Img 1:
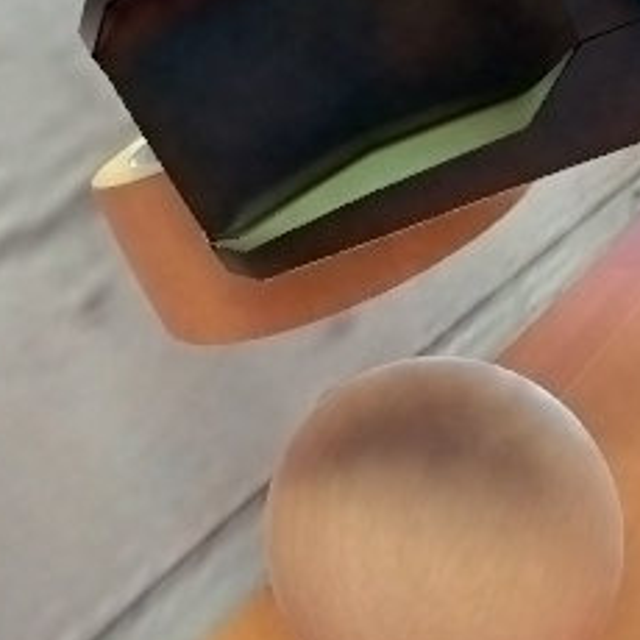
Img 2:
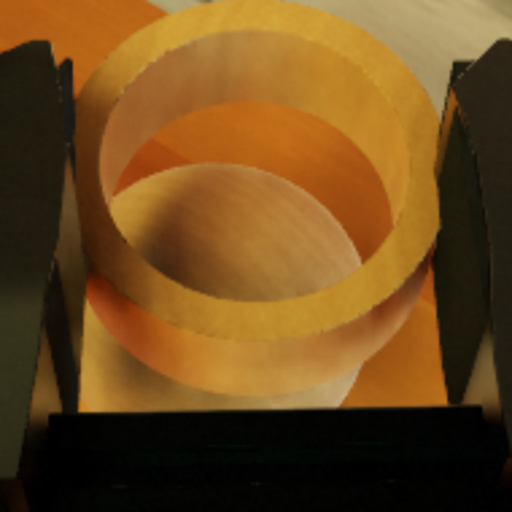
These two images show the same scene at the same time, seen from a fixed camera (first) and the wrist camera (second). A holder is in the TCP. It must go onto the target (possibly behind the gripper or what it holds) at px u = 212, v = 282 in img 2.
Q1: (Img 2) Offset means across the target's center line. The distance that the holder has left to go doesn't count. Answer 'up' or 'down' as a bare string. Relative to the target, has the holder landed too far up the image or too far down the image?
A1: up

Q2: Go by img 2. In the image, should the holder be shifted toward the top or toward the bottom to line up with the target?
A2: Toward the bottom

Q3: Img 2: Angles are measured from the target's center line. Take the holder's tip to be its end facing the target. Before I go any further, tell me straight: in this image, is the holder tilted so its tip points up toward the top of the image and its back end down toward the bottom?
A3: No

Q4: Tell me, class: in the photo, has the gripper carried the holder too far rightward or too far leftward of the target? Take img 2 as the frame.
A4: It has carried it too far rightward.

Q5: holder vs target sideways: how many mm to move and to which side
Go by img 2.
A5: 4.1 mm, left

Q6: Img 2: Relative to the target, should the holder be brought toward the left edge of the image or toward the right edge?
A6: It should be brought toward the left edge.
